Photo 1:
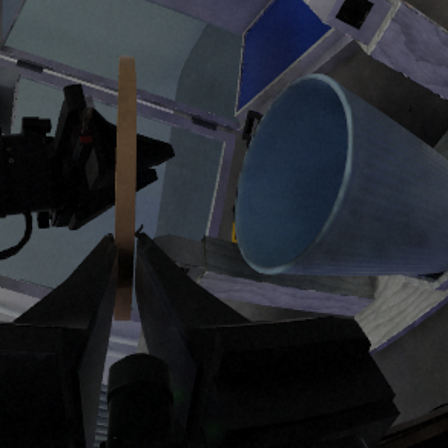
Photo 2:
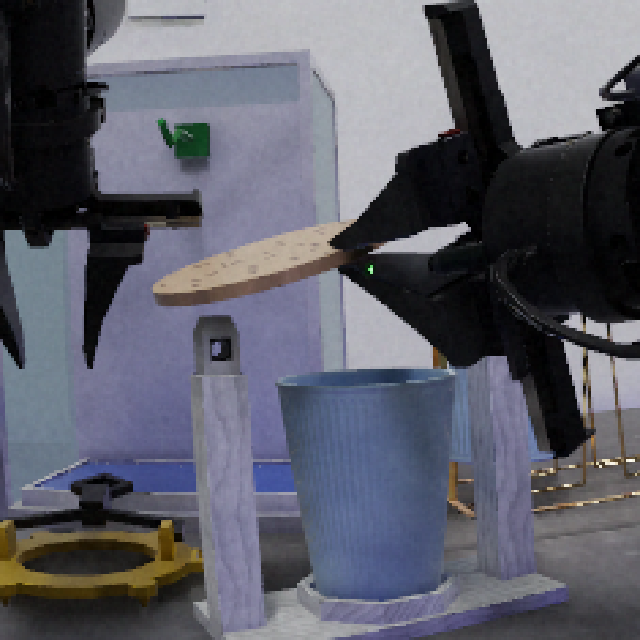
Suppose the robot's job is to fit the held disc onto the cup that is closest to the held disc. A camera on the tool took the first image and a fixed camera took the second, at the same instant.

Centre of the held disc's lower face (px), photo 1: (129, 188)
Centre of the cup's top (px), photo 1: (283, 170)
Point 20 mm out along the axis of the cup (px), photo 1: (239, 156)
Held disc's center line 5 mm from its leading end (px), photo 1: (118, 188)
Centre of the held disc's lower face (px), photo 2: (275, 265)
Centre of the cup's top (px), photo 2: (365, 376)
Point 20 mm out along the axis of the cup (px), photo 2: (363, 332)
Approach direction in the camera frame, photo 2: [0.06, 0.98, -0.17]
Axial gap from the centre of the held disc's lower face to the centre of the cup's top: 52 mm
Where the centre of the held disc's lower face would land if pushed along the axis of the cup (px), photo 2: (280, 381)
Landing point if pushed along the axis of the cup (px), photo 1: (235, 217)
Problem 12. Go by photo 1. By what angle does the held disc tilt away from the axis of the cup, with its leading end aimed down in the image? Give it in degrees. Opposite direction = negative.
-16
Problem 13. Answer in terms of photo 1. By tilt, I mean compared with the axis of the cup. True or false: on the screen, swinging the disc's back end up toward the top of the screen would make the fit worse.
False
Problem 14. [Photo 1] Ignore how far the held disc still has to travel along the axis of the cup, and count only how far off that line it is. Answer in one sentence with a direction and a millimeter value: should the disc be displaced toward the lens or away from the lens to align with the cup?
It should be displaced 30 mm toward the lens.
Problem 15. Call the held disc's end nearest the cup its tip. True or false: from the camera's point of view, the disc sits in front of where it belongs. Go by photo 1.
False
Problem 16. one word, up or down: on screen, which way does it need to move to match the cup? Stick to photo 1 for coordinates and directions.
up
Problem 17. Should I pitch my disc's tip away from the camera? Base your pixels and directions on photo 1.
Yes.
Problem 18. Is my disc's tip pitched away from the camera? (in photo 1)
No.
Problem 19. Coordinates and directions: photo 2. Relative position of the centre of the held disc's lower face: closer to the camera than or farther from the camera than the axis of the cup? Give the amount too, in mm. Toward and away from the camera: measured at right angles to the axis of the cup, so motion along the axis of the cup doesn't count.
Closer, 7 mm
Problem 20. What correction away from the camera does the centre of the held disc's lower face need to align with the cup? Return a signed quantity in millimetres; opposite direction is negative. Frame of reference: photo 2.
7
